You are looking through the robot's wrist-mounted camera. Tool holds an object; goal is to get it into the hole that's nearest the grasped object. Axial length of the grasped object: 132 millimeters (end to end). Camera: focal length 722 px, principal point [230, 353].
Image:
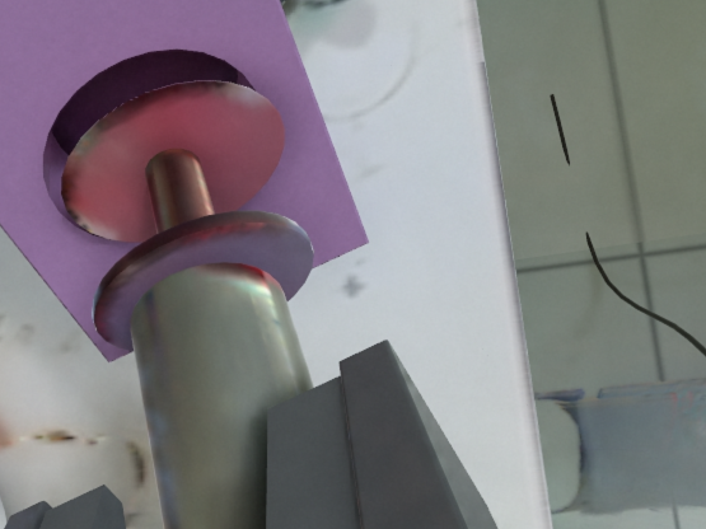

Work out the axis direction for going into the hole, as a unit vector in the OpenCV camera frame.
[-0.16, -0.64, 0.75]
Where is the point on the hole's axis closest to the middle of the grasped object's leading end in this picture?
[156, 164]
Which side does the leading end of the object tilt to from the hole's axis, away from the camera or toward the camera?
toward
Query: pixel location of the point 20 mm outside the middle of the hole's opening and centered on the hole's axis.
[167, 220]
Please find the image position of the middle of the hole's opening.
[154, 153]
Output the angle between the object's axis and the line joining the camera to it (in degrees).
42°
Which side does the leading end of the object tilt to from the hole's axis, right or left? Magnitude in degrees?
left, 1°
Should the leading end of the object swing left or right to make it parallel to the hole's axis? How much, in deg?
right, 1°
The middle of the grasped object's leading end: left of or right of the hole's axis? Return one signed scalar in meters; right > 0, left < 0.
0.0022
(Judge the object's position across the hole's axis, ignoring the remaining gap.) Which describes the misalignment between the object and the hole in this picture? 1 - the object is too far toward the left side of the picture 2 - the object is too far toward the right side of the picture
2
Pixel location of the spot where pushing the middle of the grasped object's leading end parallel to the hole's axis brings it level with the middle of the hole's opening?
[168, 149]
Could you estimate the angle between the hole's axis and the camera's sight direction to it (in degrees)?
25°
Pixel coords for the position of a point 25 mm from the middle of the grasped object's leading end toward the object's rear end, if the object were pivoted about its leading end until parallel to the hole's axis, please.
[192, 251]
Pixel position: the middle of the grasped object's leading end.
[170, 159]
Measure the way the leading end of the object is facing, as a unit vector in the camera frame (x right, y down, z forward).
[-0.21, -0.82, 0.53]
